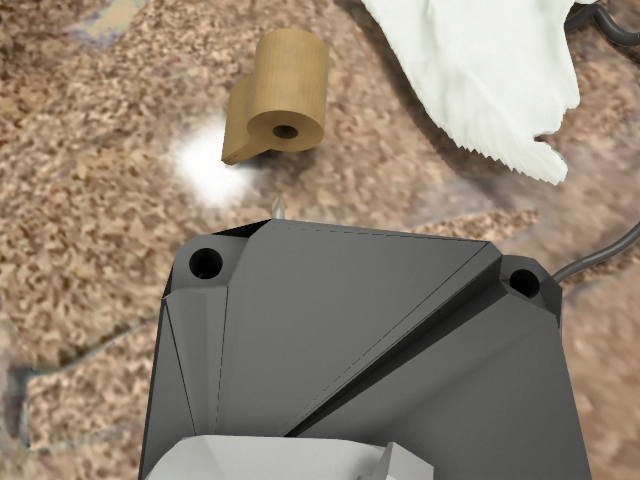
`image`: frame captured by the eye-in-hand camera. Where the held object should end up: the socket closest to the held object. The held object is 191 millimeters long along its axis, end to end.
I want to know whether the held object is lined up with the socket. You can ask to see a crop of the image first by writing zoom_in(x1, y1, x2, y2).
zoom_in(220, 100, 360, 240)
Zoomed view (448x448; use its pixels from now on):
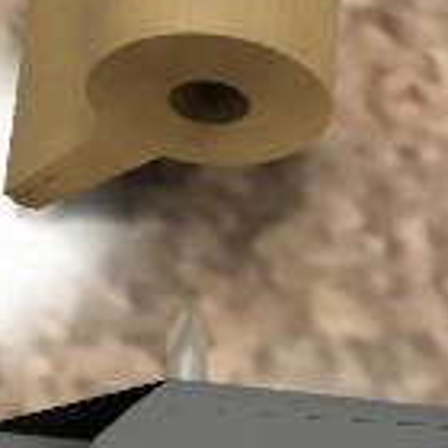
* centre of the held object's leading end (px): (188, 309)
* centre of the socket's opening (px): (209, 103)
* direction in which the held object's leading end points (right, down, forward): [-0.03, -0.79, 0.61]
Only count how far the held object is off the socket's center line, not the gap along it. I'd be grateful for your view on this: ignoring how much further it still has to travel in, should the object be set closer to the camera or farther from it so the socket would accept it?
closer
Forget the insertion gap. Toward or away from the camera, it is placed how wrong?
Too far away from the camera
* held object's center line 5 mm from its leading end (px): (187, 340)
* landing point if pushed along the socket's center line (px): (204, 132)
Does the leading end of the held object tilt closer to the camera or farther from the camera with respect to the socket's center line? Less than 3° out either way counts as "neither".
farther
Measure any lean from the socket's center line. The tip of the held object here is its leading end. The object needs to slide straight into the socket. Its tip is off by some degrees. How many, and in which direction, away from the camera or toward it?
17 degrees, away from the camera.
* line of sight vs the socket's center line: 59°
